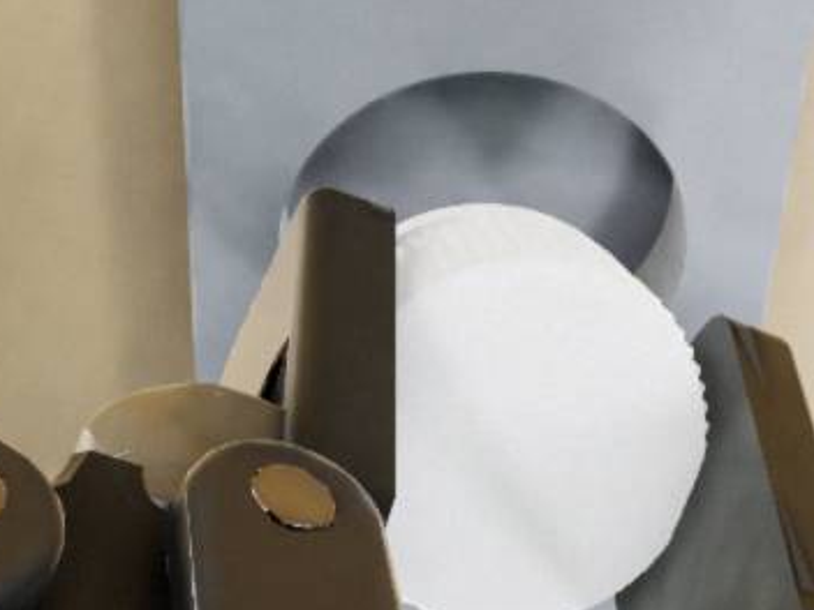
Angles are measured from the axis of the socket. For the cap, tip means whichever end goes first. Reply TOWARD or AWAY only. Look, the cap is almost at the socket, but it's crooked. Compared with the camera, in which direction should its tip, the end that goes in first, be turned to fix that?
TOWARD

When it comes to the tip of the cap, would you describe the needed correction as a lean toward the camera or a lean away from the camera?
Toward

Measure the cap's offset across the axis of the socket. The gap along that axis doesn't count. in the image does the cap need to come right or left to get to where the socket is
right

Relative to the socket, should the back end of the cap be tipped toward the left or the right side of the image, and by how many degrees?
Toward the left side, 11 degrees

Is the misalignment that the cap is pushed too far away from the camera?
Yes

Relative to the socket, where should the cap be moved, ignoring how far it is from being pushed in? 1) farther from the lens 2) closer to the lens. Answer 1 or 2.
2
